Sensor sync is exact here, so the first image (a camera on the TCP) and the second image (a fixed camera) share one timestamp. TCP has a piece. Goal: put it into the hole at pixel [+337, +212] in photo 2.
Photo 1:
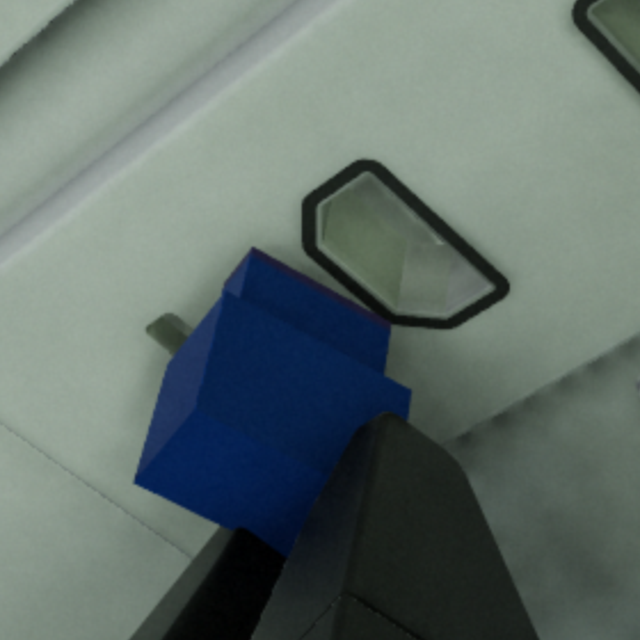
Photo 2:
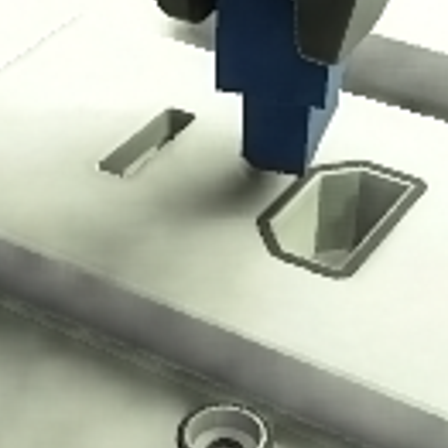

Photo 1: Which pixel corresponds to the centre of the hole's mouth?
(398, 256)

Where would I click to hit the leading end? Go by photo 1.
(303, 308)

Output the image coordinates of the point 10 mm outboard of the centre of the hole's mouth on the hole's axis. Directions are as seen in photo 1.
(388, 321)

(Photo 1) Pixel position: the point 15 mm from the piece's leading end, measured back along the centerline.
(282, 411)

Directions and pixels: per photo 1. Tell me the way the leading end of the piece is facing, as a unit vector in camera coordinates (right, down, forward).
[0.09, -0.69, 0.72]

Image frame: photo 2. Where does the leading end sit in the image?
(289, 133)

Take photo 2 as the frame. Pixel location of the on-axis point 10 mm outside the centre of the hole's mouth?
(344, 137)

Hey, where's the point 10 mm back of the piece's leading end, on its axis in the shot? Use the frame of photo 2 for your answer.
(294, 55)

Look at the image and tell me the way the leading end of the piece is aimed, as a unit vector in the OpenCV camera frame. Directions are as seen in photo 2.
[0.00, 0.72, 0.70]

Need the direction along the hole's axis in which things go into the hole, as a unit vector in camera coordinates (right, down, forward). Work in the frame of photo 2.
[0.01, 0.72, 0.70]

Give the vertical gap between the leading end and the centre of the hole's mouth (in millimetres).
5.5 mm

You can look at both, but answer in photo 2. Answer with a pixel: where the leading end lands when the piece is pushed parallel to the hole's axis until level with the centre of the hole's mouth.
(286, 173)

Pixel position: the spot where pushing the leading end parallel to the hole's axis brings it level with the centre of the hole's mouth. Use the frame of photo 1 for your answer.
(310, 274)

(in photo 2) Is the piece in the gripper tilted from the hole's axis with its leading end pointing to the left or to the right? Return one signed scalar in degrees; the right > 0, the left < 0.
-1

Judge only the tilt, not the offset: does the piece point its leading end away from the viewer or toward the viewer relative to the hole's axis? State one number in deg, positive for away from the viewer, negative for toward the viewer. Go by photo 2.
0

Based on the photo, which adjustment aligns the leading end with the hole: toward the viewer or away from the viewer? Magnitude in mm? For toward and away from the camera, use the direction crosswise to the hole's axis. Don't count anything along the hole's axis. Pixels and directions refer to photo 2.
Toward, 7.4 mm

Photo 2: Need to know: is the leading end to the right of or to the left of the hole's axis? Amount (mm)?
Left, 6.2 mm

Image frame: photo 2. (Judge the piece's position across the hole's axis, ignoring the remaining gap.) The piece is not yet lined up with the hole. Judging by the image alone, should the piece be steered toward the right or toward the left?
Toward the right

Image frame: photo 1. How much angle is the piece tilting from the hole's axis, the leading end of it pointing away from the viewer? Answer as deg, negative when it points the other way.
1

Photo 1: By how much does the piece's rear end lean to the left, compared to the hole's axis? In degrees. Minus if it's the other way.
0

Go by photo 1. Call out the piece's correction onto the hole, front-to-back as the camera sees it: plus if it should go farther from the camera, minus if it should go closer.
-4.5 mm

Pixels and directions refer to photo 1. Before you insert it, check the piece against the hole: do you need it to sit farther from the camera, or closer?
Closer
